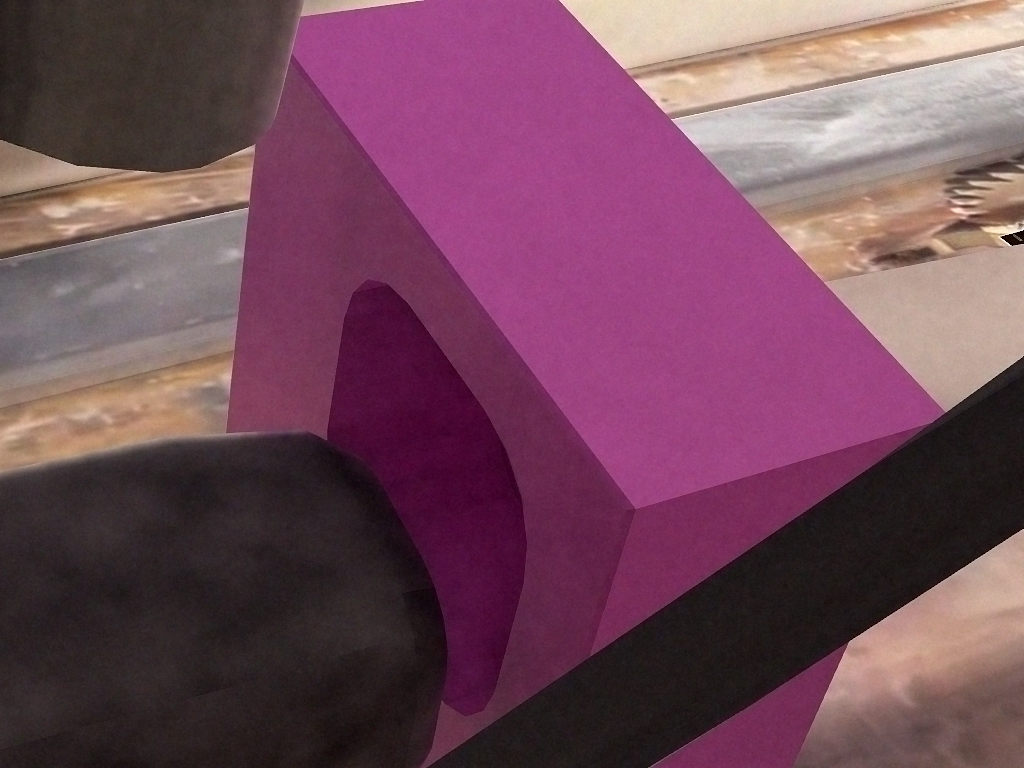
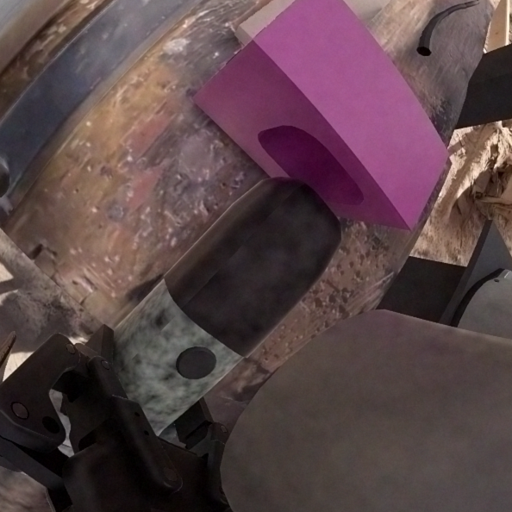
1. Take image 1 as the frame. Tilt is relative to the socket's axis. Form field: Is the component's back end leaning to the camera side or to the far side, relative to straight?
The back end leans 3.2° to the far side.
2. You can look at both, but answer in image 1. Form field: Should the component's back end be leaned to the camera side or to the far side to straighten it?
The back end should be leaned 3.2° to the camera side.
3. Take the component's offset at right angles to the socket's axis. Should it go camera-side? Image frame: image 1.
No.
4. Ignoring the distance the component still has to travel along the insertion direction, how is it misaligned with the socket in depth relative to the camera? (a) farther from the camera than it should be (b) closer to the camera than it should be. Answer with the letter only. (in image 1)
b
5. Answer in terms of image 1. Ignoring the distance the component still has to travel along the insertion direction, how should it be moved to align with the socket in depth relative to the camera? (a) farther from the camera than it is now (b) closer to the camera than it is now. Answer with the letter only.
a
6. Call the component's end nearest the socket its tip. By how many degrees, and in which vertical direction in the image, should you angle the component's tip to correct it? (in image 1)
1.8° up
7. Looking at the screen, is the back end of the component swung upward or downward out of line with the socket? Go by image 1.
upward
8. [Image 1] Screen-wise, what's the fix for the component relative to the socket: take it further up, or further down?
Take it further up on the screen.
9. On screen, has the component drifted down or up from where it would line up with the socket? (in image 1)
Down
